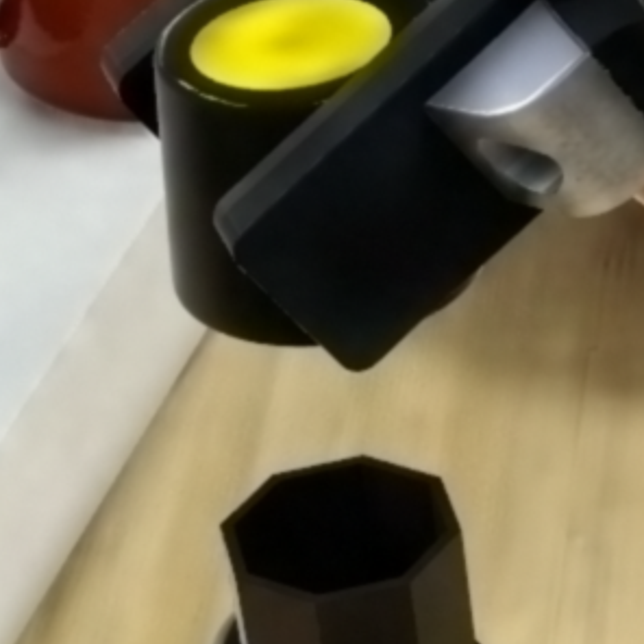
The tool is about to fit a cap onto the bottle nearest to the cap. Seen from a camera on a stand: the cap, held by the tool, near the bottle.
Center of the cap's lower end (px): (329, 262)
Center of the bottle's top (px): (340, 527)
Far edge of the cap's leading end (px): (317, 185)
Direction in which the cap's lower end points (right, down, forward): [0.10, 0.80, 0.59]
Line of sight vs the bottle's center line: 54°

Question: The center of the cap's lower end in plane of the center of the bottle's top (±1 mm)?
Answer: No
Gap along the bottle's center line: 32 mm
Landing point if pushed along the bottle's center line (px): (366, 516)

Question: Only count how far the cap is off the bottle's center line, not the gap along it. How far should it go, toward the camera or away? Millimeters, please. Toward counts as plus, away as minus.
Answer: +1 mm

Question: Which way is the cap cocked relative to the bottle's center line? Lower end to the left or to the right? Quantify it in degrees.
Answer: 0°

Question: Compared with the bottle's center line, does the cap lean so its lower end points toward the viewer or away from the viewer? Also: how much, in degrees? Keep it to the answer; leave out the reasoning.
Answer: Toward, 1°
